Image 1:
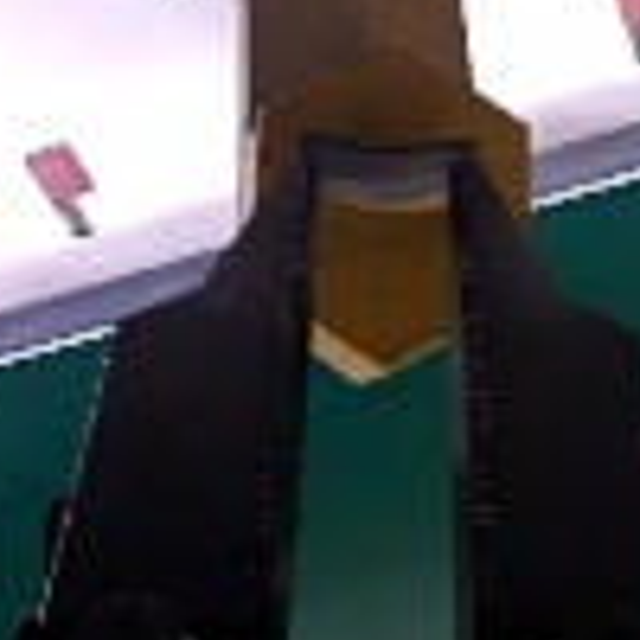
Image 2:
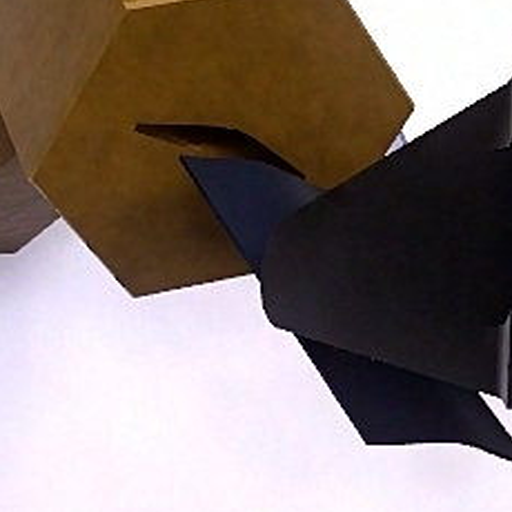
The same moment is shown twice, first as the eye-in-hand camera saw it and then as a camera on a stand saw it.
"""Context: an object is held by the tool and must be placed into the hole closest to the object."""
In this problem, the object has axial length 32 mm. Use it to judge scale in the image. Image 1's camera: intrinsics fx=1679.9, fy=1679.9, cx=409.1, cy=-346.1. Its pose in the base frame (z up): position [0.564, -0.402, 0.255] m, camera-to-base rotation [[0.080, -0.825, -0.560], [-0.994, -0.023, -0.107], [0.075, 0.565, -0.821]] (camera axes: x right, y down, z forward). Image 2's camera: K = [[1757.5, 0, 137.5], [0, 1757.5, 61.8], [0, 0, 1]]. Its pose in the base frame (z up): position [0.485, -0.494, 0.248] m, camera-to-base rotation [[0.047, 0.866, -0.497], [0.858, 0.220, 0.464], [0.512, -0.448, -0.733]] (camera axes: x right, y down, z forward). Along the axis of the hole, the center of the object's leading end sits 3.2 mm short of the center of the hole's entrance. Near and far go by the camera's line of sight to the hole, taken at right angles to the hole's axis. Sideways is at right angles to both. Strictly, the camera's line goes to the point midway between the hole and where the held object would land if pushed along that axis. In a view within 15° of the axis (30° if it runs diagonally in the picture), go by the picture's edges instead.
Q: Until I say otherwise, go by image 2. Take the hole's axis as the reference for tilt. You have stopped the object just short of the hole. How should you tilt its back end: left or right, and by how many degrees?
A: Left, 3°

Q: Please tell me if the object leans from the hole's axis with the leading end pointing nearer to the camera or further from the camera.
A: nearer

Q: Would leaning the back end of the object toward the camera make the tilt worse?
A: No

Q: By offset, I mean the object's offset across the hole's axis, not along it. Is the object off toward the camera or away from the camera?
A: away from the camera

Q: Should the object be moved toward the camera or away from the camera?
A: toward the camera
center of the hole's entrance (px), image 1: (393, 199)
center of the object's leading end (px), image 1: (382, 197)
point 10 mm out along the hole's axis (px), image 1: (406, 186)
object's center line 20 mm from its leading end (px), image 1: (386, 166)
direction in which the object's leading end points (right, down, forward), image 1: [-0.03, 0.43, 0.90]
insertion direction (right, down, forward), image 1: [-0.13, 0.42, 0.90]
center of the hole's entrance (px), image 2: (228, 143)
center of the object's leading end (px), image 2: (258, 168)
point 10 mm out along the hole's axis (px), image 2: (270, 215)
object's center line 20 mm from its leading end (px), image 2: (374, 333)
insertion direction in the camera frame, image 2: [-0.28, -0.51, 0.81]
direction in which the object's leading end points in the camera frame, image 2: [-0.36, -0.54, 0.76]
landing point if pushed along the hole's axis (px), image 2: (245, 146)
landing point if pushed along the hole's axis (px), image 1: (379, 201)

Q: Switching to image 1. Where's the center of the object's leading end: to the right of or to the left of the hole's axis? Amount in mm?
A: 1.5 mm left

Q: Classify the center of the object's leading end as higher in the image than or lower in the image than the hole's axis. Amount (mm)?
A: 0.2 mm lower

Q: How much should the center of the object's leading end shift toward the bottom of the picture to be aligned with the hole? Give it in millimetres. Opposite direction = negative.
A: -0.2
